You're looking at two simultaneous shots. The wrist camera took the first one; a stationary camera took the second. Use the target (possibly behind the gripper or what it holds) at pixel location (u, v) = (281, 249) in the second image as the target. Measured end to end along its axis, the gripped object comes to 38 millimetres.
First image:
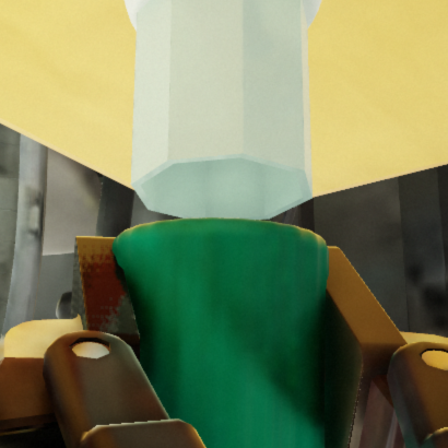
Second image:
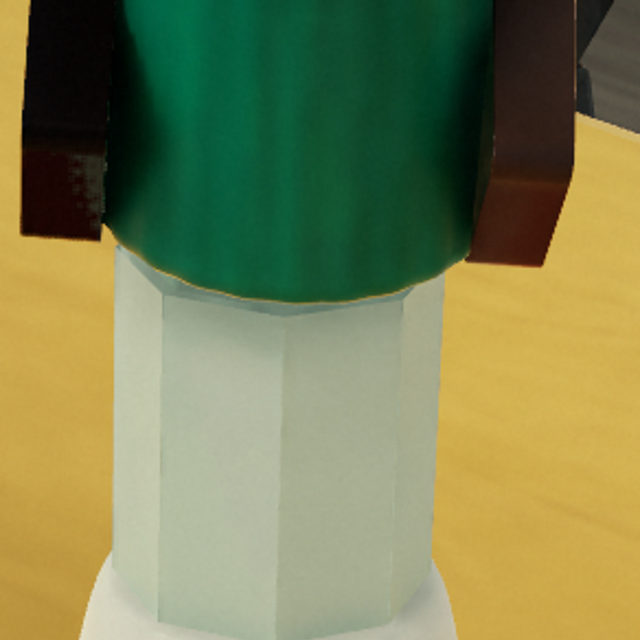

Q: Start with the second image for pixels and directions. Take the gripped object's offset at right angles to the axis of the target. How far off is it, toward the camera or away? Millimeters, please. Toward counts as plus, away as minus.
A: +6 mm

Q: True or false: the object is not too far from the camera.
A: True

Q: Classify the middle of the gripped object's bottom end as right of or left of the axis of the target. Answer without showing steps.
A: Right

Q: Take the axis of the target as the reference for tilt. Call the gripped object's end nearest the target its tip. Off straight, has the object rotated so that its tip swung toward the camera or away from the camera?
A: Away from the camera
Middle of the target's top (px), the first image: x=221, y=191
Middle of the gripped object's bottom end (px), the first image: x=218, y=239
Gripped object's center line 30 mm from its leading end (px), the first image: x=214, y=425
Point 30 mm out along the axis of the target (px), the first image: x=222, y=376
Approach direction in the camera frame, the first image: [0.06, -0.94, 0.34]
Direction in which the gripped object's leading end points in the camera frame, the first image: [0.06, -0.98, 0.21]
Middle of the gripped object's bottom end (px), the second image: x=292, y=210
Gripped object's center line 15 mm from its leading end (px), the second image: x=300, y=56
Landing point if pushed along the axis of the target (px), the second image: x=290, y=274
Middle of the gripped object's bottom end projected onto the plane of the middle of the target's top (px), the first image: x=218, y=205

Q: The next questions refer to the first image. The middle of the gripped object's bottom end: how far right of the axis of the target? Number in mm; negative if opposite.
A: -1

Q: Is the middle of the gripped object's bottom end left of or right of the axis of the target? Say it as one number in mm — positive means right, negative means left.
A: -1
